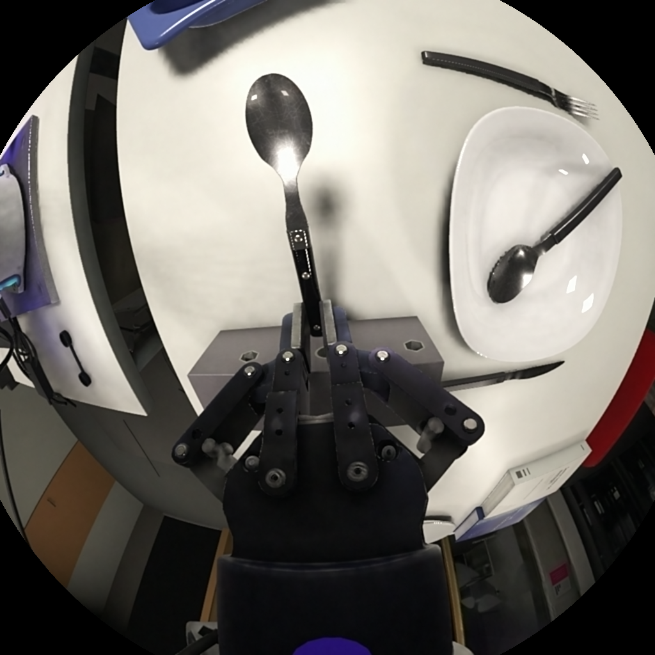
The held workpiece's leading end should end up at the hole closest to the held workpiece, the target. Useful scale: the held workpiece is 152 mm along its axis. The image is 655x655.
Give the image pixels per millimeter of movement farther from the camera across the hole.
0.8
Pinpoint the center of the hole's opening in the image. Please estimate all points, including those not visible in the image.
[329, 351]
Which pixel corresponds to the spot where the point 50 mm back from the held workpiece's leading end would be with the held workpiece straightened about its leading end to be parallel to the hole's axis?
[310, 262]
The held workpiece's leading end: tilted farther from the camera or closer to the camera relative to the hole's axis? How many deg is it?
farther, 19°
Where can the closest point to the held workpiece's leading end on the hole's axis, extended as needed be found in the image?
[328, 337]
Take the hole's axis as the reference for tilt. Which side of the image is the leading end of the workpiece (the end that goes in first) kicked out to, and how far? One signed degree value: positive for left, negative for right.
-2°
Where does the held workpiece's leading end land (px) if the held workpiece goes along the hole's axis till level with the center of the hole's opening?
[321, 350]
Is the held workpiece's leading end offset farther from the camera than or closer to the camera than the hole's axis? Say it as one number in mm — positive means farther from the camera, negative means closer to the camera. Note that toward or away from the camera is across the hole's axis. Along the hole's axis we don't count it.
3.6
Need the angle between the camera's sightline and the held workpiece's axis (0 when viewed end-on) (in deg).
42°
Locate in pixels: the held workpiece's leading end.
[319, 335]
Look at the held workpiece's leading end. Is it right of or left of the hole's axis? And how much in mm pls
left, 5.6 mm
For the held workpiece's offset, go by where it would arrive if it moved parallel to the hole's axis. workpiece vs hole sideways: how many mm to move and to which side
5.6 mm, right
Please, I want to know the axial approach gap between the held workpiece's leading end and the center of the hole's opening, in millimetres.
11.6 mm
